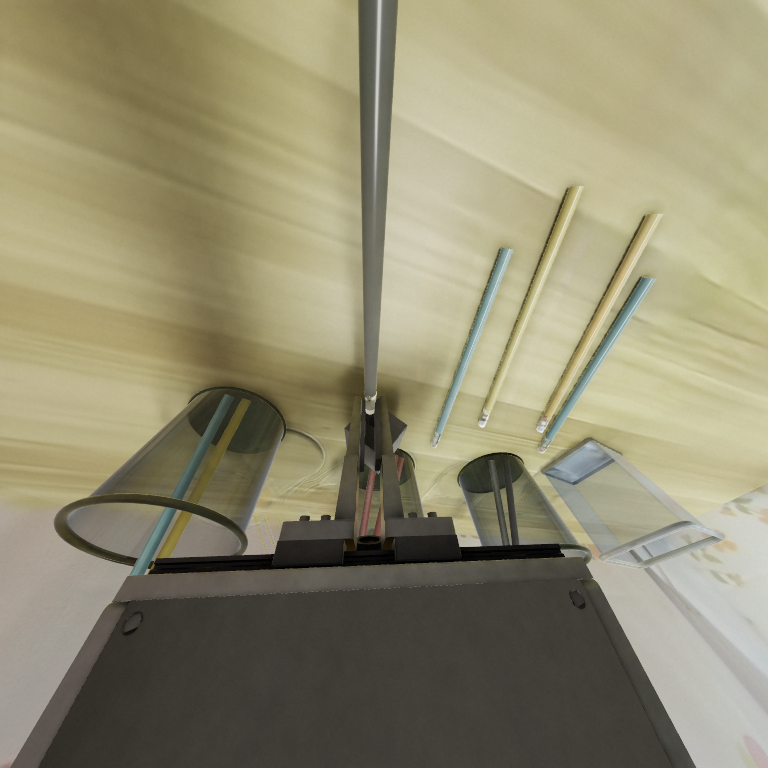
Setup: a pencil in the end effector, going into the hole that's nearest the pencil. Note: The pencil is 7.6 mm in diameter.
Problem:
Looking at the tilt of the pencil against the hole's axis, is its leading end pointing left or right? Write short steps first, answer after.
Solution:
Leading end at (370, 410)
50 mm back along its center line: (371, 362)
If it were straight, that would be at (374, 362)
The difference has a component of 3.1 px left
At about 1.97 px/mm, that's 3.1 / 1.97 = 1.6 mm
Its back end leans asin(1.6 / 50) = 2° that way, so its leading end points right
=> Right

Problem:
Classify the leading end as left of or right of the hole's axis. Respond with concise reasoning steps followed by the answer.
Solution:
Leading end at (370, 410), hole at (373, 421)
Gap along the axis ≈ 18.0 mm
Pushed straight in, it lands at (369, 422)
Its miss has a component of 4.5 px left
Scale that way ≈ 1.32 px/mm
Offset = 4.5 / 1.32 = 3.4 mm
=> Left

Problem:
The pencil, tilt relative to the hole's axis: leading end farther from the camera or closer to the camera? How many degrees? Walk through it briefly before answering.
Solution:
If it were straight, the pencil would be seen about 29° from end-on
It's seen about 30° from end-on
Its back end leans 30 - 29 = 1° farther from the camera, so its leading end points closer to the camera
=> Closer, 1 degree

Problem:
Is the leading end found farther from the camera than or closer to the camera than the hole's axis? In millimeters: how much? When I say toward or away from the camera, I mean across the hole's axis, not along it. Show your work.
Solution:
Leading end at (370, 410), hole at (373, 421)
Gap along the axis ≈ 18.0 mm
Pushed straight in, it lands at (369, 422)
Its miss has a component of 1.4 px closer to the camera
Scale that way ≈ 1.2 px/mm
Offset = 1.4 / 1.2 = 1.2 mm
=> Closer, 1.2 mm
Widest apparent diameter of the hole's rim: 11 px
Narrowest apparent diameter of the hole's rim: 10 px
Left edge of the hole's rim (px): (368, 420)
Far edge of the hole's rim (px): (374, 416)
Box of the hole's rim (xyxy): [368, 416, 379, 426]
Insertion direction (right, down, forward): [-0.09, 0.59, 0.81]
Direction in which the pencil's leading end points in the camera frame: [-0.06, 0.59, 0.80]
